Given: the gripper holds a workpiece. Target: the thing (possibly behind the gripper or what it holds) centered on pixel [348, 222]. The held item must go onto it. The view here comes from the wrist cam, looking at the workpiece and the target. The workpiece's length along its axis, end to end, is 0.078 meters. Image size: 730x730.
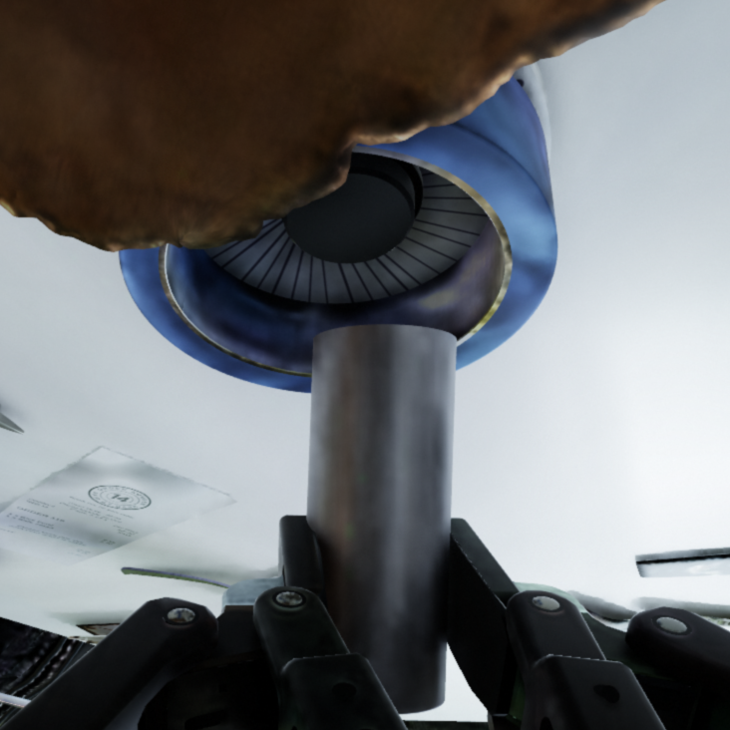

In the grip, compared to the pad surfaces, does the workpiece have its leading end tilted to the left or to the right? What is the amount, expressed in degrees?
Right, 1°
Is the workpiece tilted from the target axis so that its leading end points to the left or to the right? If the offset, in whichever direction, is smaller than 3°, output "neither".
neither
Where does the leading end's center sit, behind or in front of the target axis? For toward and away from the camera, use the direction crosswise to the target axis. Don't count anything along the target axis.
Behind
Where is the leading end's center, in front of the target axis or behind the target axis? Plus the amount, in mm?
Behind, 11 mm
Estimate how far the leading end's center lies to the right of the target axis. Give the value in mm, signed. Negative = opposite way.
8
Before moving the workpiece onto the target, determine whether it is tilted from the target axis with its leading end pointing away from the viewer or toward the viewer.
Toward
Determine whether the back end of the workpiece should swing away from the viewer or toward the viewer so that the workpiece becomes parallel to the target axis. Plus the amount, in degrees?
Toward, 23°
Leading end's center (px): (383, 341)
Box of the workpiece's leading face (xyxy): [313, 324, 456, 354]
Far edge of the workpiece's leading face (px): (382, 354)
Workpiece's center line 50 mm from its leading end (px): (375, 565)
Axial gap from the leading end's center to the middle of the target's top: 25 mm
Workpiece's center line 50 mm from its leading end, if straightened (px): (382, 554)
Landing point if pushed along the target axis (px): (384, 253)
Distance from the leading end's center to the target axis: 14 mm
